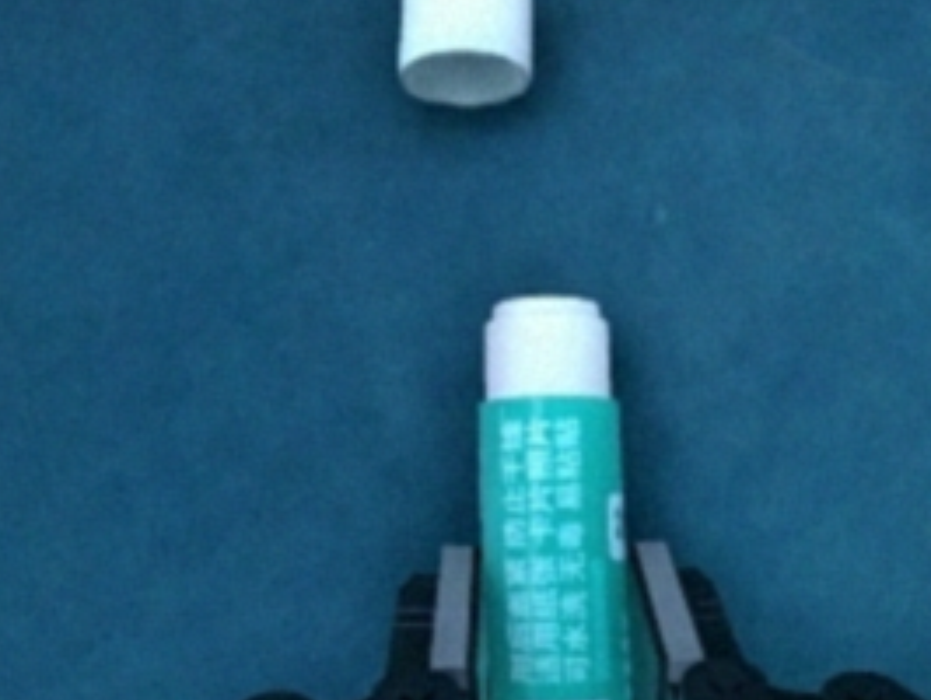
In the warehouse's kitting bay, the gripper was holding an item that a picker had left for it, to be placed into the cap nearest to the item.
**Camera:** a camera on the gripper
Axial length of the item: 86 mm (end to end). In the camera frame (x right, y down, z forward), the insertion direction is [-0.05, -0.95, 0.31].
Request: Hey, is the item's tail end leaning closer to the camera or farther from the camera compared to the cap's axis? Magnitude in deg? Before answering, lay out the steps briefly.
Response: If it were straight, the item would be seen about 77° from end-on
It's seen about 78° from end-on
Its tail end leans 78 - 77 = 1° farther from the camera, so its leading end points closer to the camera
So: 1° farther
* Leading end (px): (545, 308)
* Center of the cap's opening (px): (464, 80)
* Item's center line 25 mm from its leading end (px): (549, 450)
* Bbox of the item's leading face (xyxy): [493, 296, 598, 318]
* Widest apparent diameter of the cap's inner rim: 113 px
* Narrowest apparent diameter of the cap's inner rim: 48 px
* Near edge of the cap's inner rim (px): (462, 54)
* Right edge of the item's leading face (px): (598, 307)
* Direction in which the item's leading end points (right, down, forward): [-0.05, -0.95, 0.30]
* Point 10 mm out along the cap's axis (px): (463, 129)
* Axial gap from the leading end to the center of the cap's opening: 43.9 mm
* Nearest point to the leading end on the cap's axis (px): (460, 308)
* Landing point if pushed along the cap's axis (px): (543, 80)
